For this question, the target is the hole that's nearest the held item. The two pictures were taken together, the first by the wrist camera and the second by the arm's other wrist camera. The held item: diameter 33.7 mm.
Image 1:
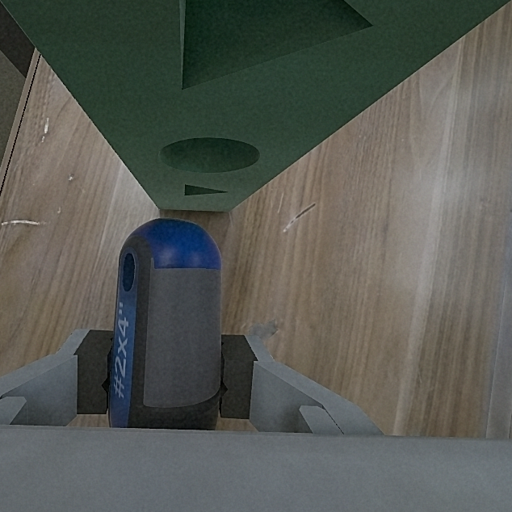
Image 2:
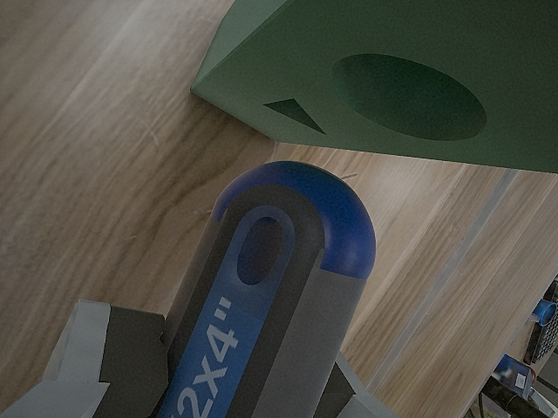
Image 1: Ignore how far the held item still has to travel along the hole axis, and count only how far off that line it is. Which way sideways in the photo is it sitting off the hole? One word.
left
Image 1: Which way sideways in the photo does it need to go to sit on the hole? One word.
right
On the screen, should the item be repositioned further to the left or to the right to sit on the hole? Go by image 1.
It should be repositioned further to the right.
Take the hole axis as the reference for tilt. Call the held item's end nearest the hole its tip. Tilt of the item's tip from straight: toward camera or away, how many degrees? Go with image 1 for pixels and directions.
Away, 7°
